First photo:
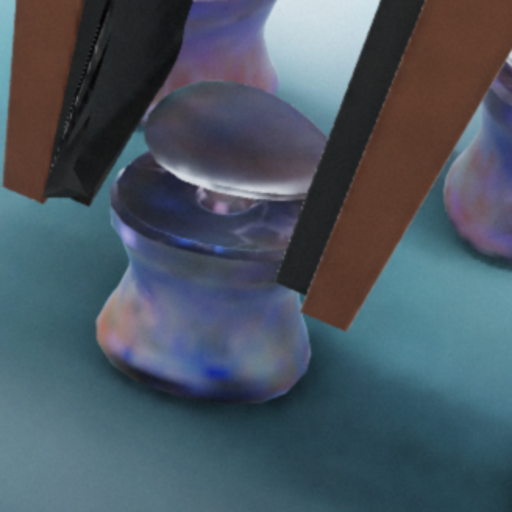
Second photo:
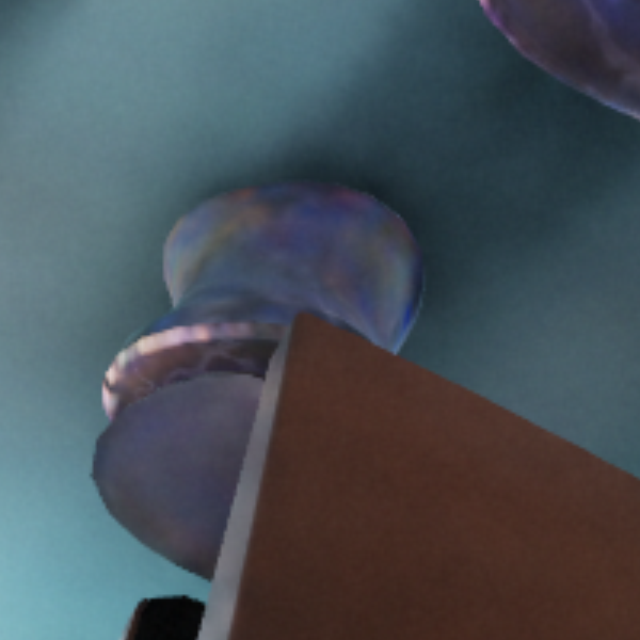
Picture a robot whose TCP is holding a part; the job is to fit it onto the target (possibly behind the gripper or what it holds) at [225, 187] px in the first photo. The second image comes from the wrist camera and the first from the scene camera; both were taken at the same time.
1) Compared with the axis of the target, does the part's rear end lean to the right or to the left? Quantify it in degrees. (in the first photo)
Right, 8.9°
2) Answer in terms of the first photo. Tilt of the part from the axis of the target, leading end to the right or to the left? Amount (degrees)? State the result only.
Left, 8.9°
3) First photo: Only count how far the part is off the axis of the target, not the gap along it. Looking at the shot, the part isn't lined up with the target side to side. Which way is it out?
Right
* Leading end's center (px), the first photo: [239, 144]
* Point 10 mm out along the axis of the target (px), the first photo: [237, 107]
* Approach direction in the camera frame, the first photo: [0.04, 0.74, 0.68]
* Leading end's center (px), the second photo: [231, 483]
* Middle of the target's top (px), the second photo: [249, 438]
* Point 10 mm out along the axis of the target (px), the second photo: [218, 536]
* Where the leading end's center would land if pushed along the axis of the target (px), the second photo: [247, 432]
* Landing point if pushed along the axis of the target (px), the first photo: [232, 187]
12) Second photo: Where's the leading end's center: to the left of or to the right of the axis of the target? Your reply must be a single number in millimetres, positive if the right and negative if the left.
-0.2
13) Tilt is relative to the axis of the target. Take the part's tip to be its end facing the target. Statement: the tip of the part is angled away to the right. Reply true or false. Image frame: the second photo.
true
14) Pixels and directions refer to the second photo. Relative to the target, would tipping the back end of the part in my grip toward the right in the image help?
Yes
